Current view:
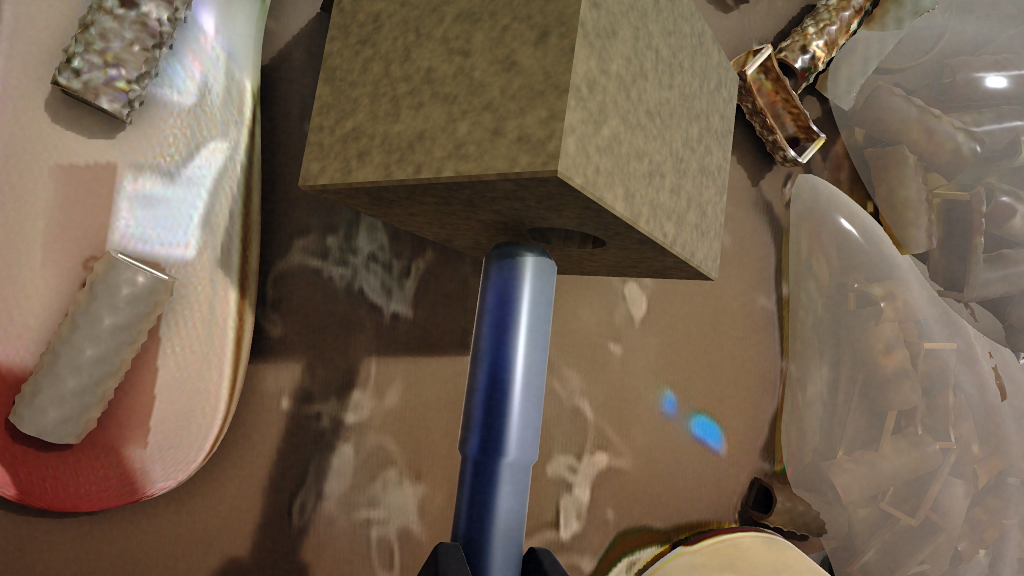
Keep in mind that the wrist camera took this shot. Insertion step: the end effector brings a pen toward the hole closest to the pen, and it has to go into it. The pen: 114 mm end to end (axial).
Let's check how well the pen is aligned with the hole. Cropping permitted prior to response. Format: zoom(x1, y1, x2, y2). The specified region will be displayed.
zoom(290, 140, 680, 530)
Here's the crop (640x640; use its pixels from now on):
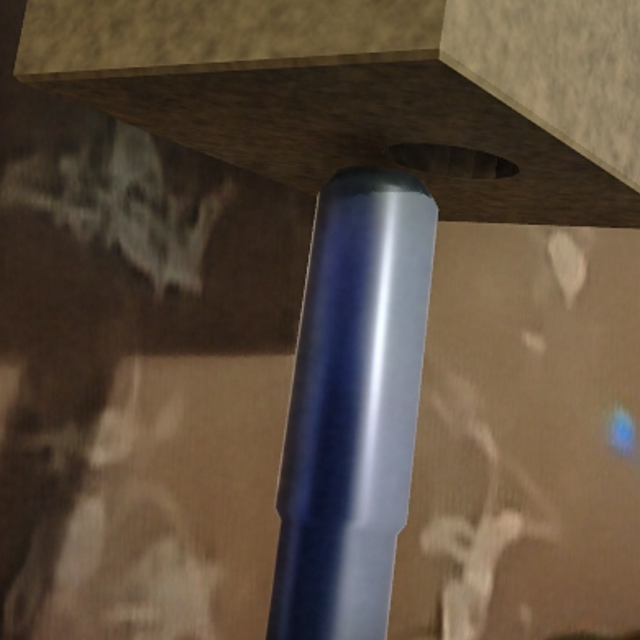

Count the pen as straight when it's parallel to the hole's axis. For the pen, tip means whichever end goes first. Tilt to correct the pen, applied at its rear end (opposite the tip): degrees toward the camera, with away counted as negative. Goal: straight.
-6°

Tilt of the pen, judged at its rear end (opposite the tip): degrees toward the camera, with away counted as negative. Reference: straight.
6°
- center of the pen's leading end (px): (380, 180)
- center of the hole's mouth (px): (450, 162)
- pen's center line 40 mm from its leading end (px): (333, 575)
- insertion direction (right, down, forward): [0.14, -0.98, 0.13]
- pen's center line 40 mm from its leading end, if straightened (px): (323, 569)
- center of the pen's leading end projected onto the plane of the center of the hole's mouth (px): (384, 151)
